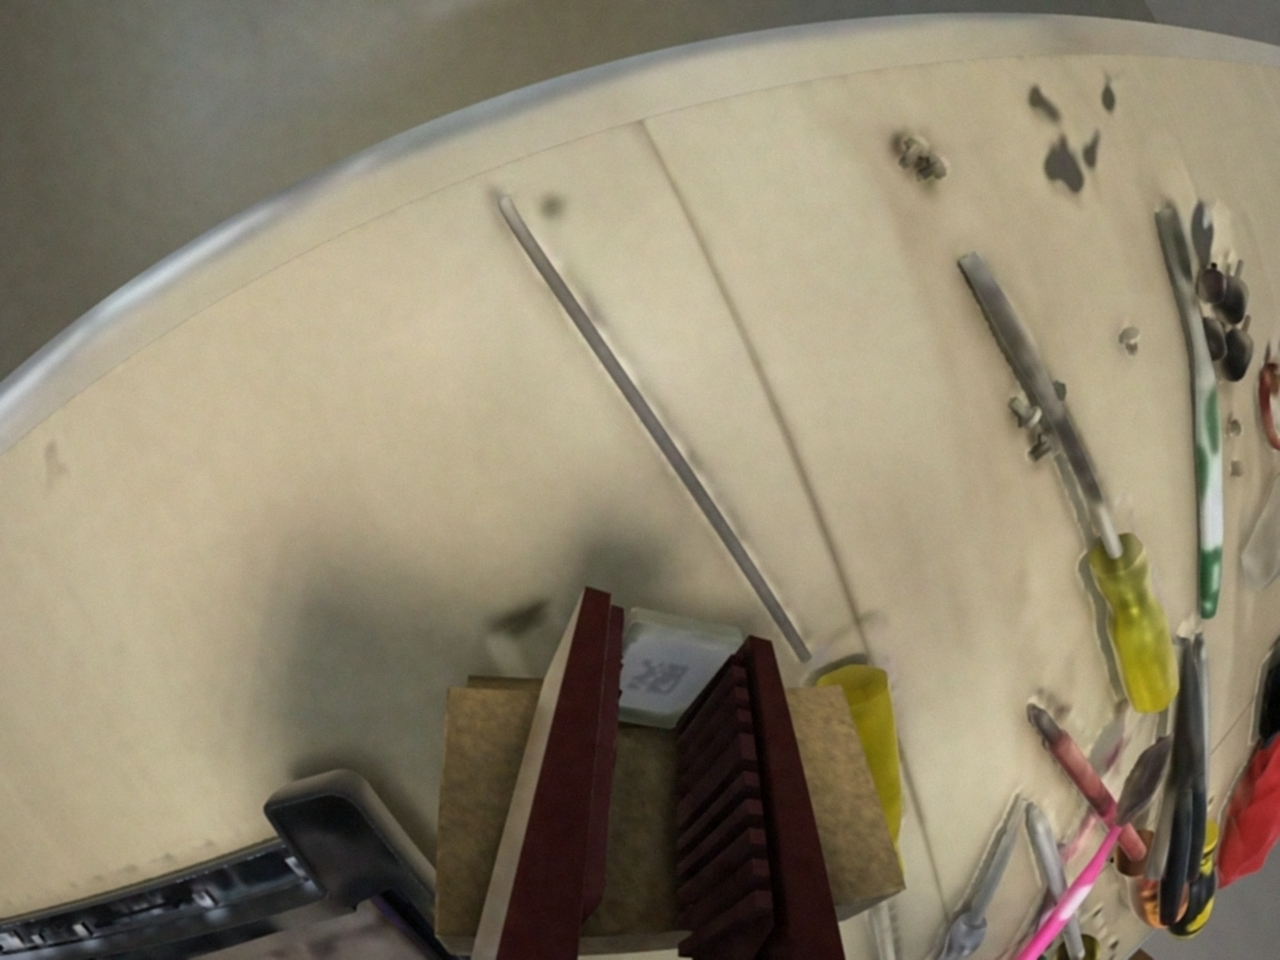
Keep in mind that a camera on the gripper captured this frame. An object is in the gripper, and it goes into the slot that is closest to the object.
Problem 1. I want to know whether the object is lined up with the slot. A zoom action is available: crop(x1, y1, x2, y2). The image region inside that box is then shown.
crop(530, 590, 720, 780)
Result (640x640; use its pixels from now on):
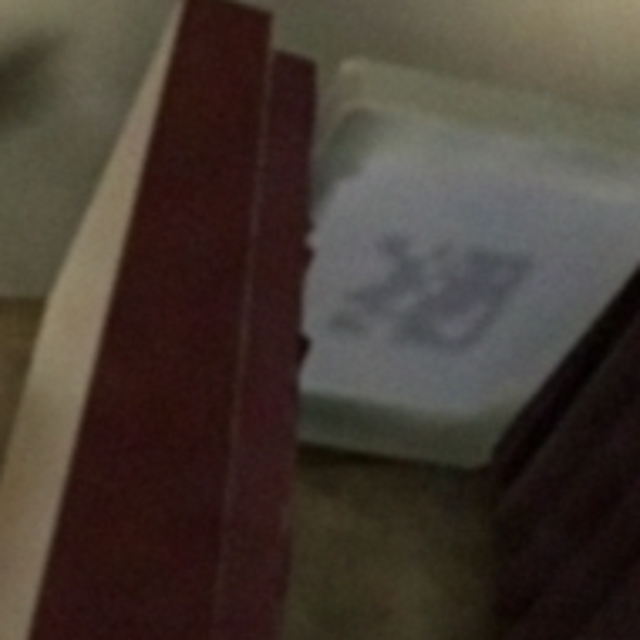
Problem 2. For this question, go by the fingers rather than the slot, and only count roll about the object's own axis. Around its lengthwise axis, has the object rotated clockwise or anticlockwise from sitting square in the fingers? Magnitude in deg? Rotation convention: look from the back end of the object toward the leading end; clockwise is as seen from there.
6.5 deg anticlockwise
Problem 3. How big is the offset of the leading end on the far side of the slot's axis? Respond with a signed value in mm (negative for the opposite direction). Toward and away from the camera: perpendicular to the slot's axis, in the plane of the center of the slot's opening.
-0.6
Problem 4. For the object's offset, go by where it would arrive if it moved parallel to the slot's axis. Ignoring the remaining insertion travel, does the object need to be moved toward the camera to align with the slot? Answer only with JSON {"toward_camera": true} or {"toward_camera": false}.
{"toward_camera": false}
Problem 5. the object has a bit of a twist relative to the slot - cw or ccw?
cw
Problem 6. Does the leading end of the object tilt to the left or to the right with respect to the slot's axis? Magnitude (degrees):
10.2 deg left
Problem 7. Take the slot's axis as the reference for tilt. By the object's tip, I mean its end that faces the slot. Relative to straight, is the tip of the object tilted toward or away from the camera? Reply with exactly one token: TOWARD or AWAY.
TOWARD
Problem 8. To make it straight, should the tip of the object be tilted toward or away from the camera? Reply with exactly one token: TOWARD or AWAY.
AWAY
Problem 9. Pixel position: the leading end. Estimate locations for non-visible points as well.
(323, 424)
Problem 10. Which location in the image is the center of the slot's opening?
(319, 434)
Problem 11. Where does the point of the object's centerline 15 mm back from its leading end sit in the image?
(440, 261)
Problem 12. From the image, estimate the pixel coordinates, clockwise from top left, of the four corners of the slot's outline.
(143, 402), (484, 400), (494, 462), (147, 466)
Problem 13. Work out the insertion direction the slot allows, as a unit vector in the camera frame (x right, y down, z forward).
[-0.17, 0.76, 0.62]
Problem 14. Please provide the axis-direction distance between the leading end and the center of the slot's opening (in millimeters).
2.1
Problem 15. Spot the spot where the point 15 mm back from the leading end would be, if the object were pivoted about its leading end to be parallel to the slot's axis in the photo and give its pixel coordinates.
(376, 260)
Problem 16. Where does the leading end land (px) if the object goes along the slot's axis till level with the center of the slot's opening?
(317, 444)
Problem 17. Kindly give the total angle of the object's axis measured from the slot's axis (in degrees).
11.2
